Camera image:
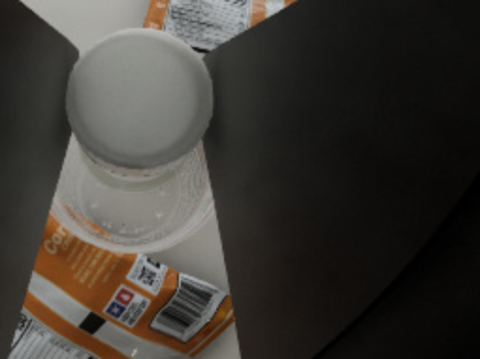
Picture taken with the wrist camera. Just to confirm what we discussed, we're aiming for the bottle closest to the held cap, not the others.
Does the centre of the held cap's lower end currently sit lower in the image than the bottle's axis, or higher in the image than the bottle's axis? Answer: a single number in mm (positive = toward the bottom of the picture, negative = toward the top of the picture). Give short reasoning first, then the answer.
Bottom at (138, 112), bottle at (135, 135)
Gap along the axis ≈ 20.9 mm
Pushed straight on, it lands at (135, 132)
Its miss has a component of 2.1 px toward the top of the picture
Scale that way ≈ 3.75 px/mm
Offset = 2.1 / 3.75 = 0.6 mm
So: -0.6

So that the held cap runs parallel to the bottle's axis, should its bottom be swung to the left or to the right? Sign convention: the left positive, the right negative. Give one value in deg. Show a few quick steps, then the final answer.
Bottom at (138, 112)
10 mm back along its center line: (139, 100)
If it were straight, that would be at (140, 99)
The difference has a component of 0.5 px to the left
At about 5.19 px/mm, that's 0.5 / 5.19 = 0.1 mm
Its tail end leans asin(0.1 / 10) = 1° that way, so its bottom points to the right
So: 1

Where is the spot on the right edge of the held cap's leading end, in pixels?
(204, 110)

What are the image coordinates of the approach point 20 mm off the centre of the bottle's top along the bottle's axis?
(137, 116)
